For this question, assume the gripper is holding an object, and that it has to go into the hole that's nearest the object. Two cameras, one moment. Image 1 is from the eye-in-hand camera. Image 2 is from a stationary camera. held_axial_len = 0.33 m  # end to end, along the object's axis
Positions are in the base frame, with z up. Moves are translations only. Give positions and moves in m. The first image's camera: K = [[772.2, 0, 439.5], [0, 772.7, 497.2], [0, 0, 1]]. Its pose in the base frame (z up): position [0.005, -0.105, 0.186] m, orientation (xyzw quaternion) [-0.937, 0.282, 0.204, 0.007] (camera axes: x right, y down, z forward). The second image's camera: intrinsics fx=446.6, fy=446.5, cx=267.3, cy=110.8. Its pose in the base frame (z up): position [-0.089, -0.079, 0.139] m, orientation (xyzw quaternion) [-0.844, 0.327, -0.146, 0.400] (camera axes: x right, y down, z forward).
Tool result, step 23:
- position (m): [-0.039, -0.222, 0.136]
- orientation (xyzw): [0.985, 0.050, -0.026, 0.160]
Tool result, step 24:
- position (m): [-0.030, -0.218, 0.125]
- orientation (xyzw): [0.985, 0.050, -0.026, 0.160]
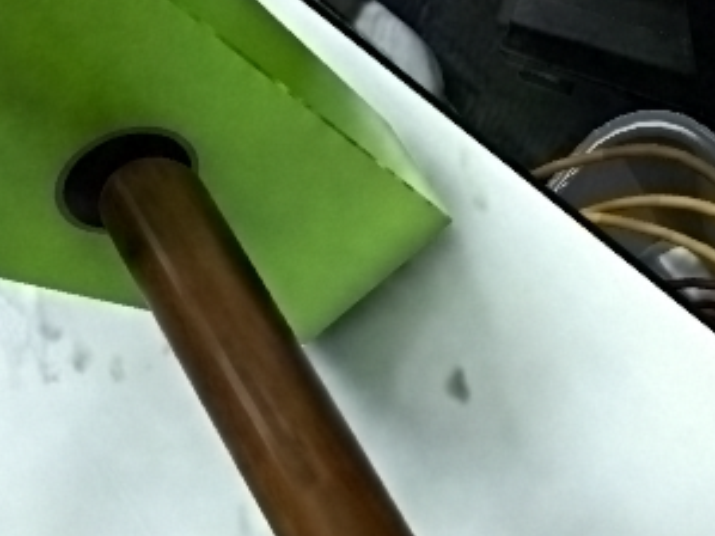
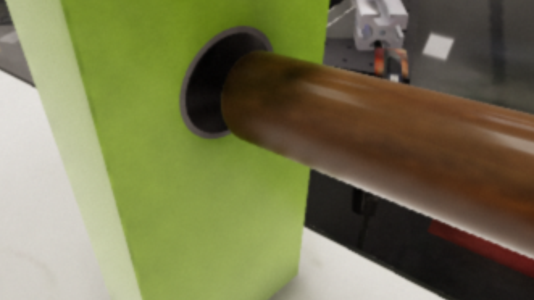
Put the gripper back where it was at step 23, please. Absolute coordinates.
[-0.039, -0.222, 0.136]
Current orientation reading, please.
[0.985, 0.050, -0.026, 0.160]
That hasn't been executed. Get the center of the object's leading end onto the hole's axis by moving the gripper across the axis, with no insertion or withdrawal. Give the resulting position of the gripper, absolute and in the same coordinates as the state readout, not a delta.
[-0.031, -0.218, 0.126]
